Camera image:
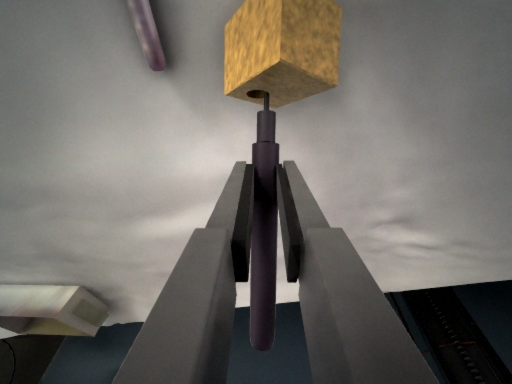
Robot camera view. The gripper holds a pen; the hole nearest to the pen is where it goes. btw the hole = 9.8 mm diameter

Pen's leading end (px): [266, 92]
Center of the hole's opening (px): [257, 94]
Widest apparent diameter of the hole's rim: 23 px
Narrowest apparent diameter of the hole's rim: 9 px
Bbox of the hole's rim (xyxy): [246, 89, 269, 98]
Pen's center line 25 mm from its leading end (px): [265, 155]
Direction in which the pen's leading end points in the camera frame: [0.02, -1.00, -0.08]
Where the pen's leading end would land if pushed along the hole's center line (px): [266, 89]
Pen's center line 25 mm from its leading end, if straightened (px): [265, 155]
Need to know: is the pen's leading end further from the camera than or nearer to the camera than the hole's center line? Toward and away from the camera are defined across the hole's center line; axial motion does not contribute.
Nearer
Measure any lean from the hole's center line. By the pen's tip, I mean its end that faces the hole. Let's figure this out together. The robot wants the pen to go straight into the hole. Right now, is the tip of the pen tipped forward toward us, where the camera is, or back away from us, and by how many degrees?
Back away from us, 2 degrees.
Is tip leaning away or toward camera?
away
